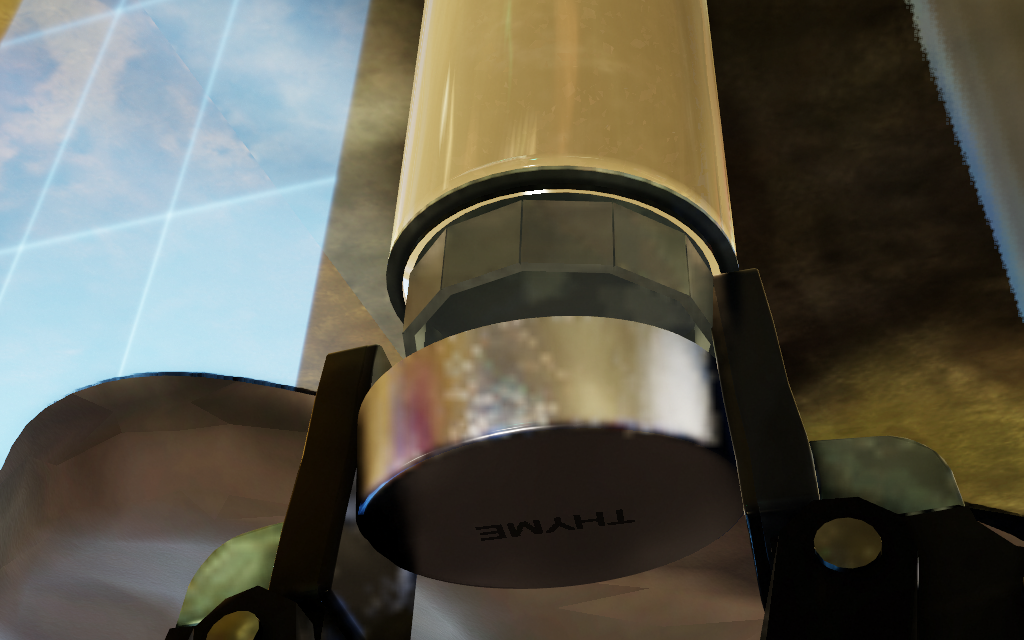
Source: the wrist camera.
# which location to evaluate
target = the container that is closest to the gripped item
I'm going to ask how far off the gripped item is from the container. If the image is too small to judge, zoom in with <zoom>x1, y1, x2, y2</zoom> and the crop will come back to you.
<zoom>250, 50, 830, 630</zoom>
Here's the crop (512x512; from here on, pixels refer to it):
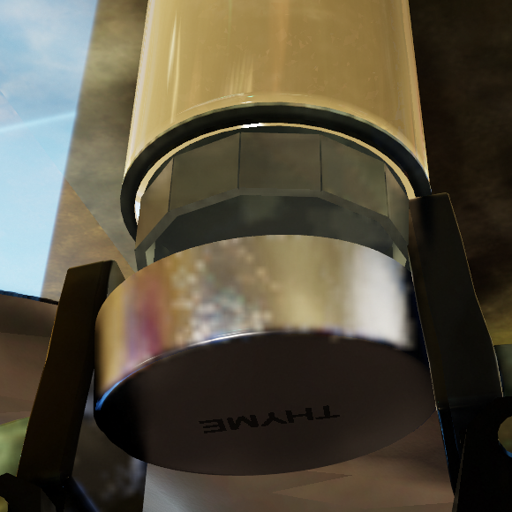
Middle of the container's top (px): [274, 275]
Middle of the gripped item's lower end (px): [261, 327]
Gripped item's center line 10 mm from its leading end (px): [267, 397]
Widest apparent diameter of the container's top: 280 px
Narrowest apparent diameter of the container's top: 156 px
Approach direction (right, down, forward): [0.04, -0.81, 0.59]
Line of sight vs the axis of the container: 56°
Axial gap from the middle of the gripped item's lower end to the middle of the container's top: 6.2 mm
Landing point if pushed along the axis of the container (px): [261, 288]

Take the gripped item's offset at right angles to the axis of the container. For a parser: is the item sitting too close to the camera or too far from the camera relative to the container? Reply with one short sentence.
It is too far from the camera.

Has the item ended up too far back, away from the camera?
Yes

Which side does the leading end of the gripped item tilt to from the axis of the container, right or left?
Left

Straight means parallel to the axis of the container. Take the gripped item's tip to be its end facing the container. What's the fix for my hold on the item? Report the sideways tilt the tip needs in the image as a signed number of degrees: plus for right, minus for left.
6°

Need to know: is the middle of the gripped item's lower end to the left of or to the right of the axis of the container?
Left

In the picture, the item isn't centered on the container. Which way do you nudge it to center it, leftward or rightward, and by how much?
Rightward, 1.6 mm

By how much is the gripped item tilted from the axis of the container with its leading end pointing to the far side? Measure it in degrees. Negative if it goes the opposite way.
-2

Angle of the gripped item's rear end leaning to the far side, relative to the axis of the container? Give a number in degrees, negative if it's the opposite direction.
2
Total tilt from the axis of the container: 6°
